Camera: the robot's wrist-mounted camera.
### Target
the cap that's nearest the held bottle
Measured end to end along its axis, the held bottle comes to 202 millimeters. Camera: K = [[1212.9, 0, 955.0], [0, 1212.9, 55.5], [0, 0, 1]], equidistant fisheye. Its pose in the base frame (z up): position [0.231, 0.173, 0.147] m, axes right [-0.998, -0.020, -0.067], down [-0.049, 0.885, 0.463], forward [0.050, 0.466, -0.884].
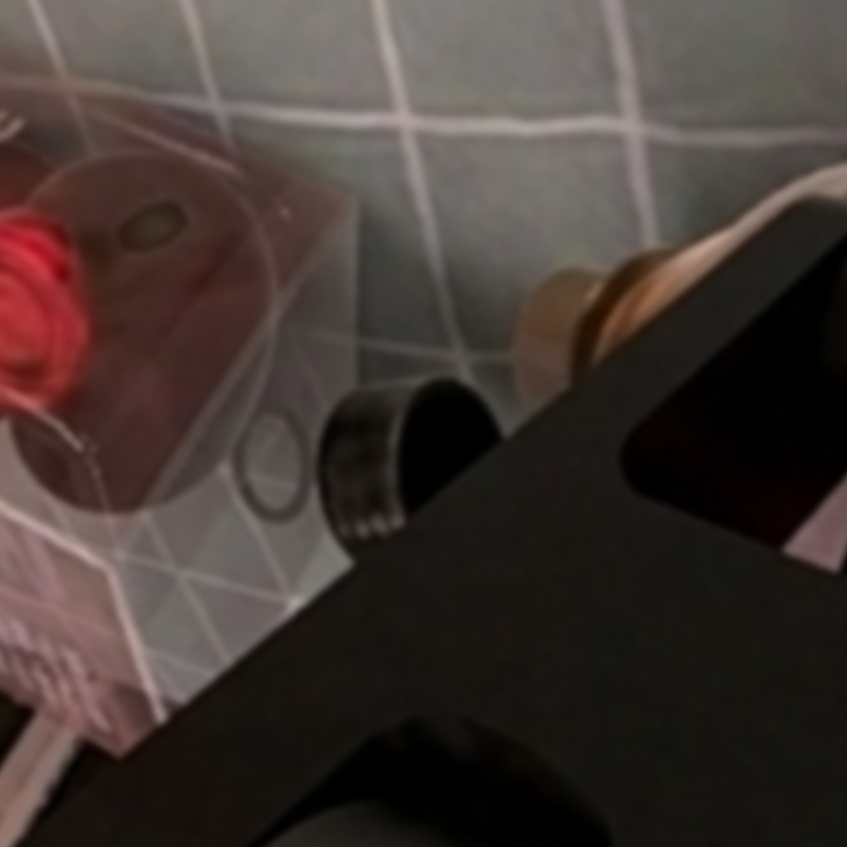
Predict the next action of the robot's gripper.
Tilt the held bottle's rear end 19° toward the top of the picture and 15° to the far side, pivoting on its leading end. Shift the held bottle 17 mm toward the bottom of the picture and 13 mm to the far side. Then guide it straight in.
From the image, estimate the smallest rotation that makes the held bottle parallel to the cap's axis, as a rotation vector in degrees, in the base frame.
[7, -22, 6]
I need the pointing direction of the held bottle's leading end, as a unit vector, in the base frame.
[0.90, 0.18, -0.39]
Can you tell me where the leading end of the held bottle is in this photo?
(571, 343)
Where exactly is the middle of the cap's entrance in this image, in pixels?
(457, 475)
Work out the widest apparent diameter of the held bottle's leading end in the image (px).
160
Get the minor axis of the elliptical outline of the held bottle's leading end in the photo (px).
112
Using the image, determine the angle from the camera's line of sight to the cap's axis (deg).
53
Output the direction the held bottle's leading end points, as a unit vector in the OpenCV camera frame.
[-0.88, -0.06, 0.48]
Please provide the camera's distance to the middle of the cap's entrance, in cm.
19.7 cm
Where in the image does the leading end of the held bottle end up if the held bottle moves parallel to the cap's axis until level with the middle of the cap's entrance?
(392, 368)
